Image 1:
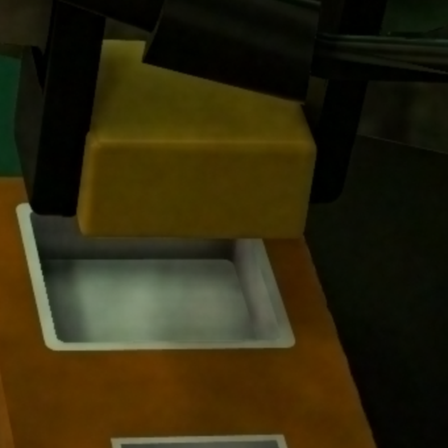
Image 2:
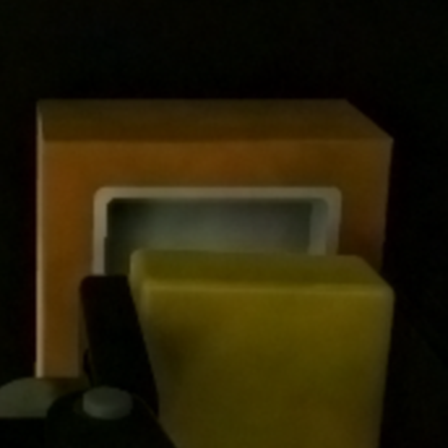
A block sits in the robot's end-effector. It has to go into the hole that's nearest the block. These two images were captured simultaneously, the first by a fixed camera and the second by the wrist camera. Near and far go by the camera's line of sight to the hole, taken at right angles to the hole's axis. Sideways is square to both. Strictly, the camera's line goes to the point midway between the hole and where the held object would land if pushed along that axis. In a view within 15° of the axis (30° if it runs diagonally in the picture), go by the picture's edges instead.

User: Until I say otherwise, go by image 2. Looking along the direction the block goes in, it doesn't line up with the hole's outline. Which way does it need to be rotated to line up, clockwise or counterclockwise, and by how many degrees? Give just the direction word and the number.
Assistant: counterclockwise 1.8
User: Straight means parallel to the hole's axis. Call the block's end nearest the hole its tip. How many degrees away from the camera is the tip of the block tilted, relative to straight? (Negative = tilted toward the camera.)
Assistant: 4.2°
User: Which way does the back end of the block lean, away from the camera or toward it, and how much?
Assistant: Toward the camera, 4.2 degrees.
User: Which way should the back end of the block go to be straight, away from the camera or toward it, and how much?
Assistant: Away from the camera, 4.2 degrees.
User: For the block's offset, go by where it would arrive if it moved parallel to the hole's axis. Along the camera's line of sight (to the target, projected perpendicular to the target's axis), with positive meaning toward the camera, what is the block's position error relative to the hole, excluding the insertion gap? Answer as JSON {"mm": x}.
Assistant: {"mm": -1.8}
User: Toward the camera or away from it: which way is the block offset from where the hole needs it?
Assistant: Away
